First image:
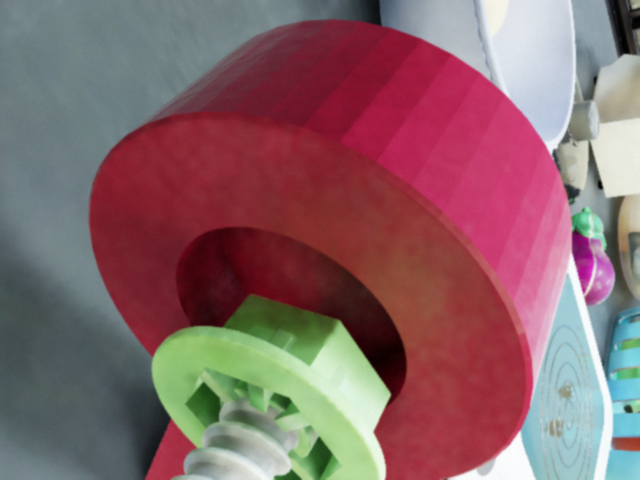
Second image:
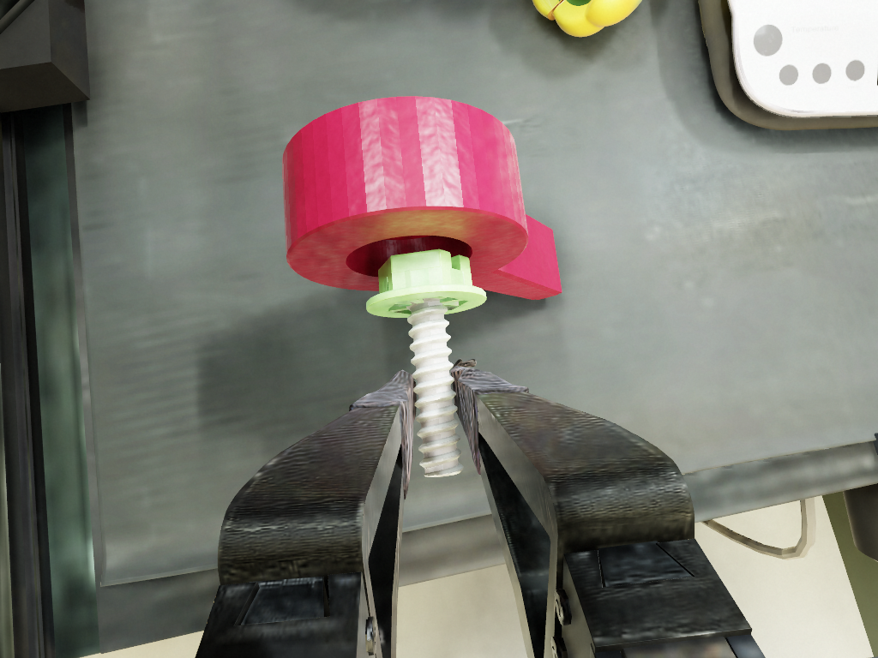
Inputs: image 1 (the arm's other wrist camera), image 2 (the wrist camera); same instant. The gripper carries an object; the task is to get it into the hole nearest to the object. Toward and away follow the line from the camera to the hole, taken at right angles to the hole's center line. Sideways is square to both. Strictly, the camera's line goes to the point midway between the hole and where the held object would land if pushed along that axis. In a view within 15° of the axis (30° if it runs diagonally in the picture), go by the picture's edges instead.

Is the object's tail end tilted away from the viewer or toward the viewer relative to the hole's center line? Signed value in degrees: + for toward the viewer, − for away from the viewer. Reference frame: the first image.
-1
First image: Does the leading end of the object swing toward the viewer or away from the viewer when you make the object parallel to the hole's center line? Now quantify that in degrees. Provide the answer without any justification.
1 degree away
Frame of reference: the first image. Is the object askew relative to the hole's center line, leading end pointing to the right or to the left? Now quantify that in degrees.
1 degree right
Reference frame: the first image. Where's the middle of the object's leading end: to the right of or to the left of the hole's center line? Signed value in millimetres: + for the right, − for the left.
4.9
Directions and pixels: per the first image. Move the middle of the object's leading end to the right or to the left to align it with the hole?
left
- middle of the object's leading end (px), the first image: (304, 362)
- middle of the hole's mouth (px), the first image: (284, 330)
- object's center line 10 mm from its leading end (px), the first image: (269, 416)
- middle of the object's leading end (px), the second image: (422, 263)
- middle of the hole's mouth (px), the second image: (409, 259)
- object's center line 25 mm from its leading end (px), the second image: (430, 348)
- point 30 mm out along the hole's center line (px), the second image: (419, 358)
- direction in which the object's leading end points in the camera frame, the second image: [-0.09, -0.98, 0.15]
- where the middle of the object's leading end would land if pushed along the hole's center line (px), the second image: (421, 254)
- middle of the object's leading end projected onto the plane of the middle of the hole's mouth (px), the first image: (312, 349)
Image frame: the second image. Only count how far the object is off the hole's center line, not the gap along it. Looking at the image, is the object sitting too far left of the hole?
No
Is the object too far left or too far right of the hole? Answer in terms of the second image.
right
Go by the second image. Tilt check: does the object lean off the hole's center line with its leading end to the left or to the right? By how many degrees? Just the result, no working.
0 degrees
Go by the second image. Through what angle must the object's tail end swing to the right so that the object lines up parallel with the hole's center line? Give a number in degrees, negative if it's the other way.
0
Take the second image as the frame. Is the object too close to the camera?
Yes.
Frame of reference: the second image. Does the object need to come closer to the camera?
No.
